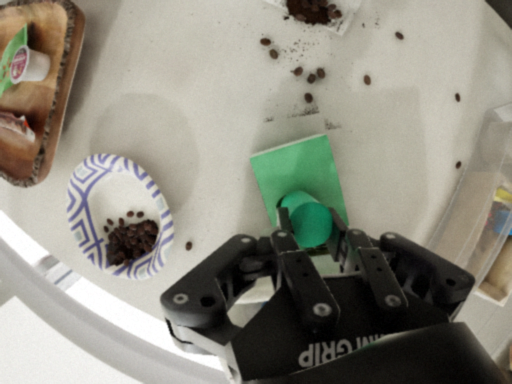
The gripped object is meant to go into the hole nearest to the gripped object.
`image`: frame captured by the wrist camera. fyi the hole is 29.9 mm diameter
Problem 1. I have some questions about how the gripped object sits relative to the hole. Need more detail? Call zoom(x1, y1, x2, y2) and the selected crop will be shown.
zoom(250, 170, 350, 270)
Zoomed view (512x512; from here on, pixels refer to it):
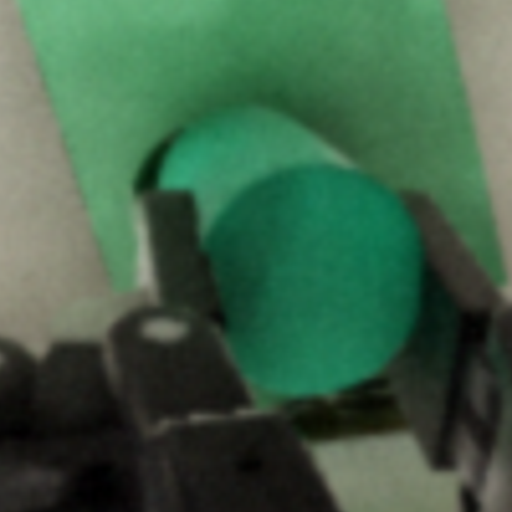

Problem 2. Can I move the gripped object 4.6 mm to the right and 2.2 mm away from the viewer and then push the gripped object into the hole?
Not yet. That move goes the wrong way. Tilt the gripped object's tail end 4° to the left and 6° away from the viewer, pivoting on its leading end. Shift the gripped object 4.6 mm to the left and 2.2 mm away from the viewer. Then push it straight in.

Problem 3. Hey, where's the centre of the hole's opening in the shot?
(218,204)

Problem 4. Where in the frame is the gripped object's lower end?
(243,191)

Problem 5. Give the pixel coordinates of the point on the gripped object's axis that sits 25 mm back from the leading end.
(267,222)

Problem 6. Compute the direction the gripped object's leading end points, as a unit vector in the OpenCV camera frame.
[0.03, -0.12, 0.99]

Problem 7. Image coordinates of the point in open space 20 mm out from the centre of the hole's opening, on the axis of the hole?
(230,244)

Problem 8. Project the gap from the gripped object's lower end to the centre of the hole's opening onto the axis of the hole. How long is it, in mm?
Unclear from this far: about 0 to 15 mm. A closer look would help.

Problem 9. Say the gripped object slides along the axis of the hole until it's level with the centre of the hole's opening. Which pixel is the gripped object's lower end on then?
(240,184)
